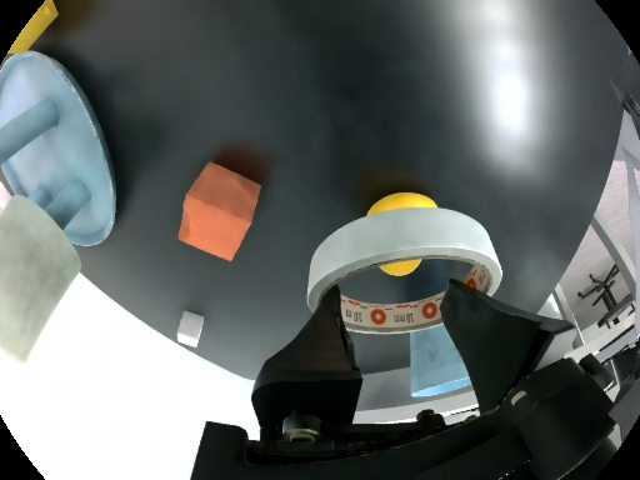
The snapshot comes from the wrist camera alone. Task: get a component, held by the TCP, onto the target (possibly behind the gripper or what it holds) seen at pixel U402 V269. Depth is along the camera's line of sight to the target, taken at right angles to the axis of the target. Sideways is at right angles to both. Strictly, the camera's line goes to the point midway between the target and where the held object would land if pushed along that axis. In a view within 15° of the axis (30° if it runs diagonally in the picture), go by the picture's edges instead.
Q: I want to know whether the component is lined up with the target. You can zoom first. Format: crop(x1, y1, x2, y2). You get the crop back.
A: crop(310, 100, 630, 420)
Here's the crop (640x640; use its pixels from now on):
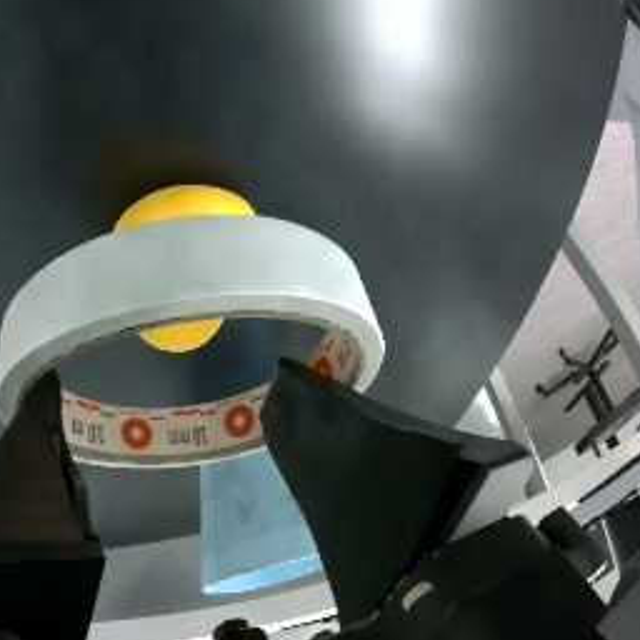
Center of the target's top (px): [185, 339]
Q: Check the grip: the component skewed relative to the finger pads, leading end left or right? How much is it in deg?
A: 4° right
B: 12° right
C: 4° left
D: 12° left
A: A
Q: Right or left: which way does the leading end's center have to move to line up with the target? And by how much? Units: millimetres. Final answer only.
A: Right, 0.5 mm
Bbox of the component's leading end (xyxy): [1, 209, 360, 416]
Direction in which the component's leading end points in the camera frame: [0.06, -0.78, 0.62]
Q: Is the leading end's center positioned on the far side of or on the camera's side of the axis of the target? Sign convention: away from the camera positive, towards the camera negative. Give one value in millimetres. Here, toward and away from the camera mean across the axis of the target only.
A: -6.4
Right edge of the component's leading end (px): [358, 307]
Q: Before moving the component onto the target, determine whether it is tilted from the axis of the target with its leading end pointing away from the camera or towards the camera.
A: Towards
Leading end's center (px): [184, 343]
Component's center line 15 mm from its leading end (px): [191, 399]
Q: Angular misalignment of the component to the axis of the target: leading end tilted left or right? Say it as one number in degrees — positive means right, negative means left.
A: +5
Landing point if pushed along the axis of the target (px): [180, 325]
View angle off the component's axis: 60°
